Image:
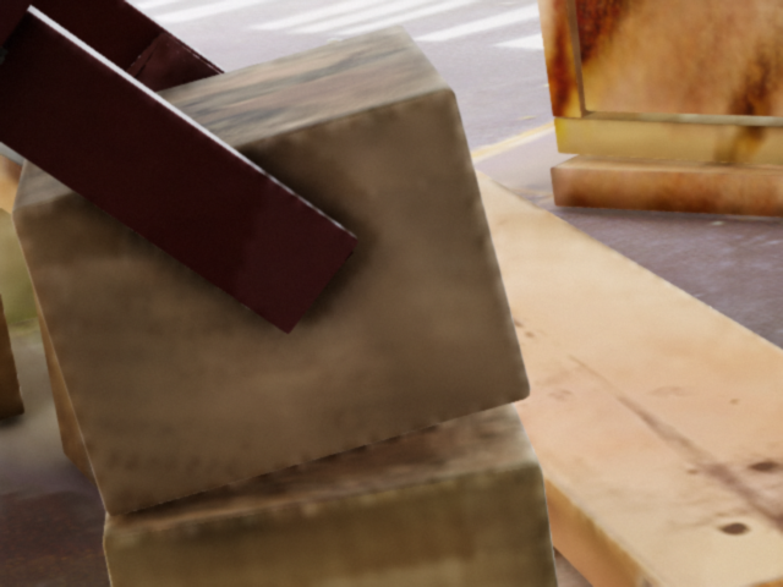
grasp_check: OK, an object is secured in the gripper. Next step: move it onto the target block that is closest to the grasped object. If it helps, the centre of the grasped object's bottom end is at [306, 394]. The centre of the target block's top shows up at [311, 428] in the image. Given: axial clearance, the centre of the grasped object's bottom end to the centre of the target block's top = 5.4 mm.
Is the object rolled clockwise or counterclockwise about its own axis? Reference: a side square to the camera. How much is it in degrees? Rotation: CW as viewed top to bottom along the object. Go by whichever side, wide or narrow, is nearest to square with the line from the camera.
1 degree clockwise

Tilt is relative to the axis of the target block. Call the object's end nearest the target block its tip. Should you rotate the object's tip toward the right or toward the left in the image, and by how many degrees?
Toward the left, 6°

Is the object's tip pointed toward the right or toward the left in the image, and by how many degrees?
Toward the right, 6°

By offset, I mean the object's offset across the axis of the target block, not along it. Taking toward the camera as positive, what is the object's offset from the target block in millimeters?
-6 mm

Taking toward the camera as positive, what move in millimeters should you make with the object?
6 mm

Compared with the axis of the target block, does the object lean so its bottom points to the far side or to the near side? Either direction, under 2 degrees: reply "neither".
neither

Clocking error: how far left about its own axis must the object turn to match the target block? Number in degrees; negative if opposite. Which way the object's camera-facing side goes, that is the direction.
+1

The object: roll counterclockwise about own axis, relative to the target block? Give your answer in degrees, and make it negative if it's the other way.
+1
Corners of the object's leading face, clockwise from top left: [113, 390], [472, 288], [533, 399], [108, 521]
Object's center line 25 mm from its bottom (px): [275, 285]
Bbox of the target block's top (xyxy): [100, 337, 543, 538]
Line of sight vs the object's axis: 71 degrees
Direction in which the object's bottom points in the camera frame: [0.25, 0.92, 0.29]
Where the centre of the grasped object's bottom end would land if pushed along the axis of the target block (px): [310, 418]
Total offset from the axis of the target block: 6 mm
